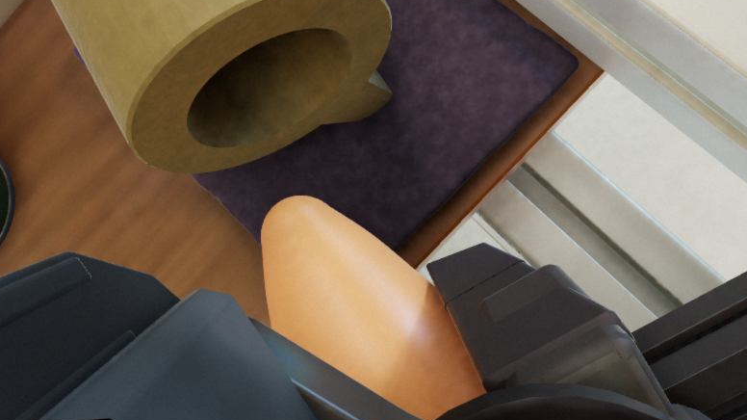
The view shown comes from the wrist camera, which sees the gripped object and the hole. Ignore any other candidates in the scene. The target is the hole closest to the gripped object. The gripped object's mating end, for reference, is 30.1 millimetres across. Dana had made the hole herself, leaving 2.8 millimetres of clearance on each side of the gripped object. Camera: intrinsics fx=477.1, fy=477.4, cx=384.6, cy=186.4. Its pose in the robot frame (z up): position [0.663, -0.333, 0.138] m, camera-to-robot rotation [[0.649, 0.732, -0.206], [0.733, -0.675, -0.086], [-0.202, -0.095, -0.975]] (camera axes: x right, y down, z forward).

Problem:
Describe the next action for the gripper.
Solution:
Shift the gripped object 10 mm right. Then slide it straight in.
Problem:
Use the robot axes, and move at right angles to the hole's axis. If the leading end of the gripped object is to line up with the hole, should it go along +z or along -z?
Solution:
-z
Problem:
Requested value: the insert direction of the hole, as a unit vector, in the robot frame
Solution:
[-0.99, 0.15, 0.00]
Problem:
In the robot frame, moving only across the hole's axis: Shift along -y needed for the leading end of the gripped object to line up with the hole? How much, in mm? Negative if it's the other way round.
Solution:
-9
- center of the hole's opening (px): x=275, y=94
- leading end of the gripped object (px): x=281, y=202
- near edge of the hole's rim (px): x=252, y=46
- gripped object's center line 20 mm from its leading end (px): x=337, y=293
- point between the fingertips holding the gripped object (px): x=394, y=352
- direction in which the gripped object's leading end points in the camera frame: [-0.55, -0.82, 0.17]
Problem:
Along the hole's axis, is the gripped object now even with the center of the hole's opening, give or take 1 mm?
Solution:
no
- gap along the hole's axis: 20 mm
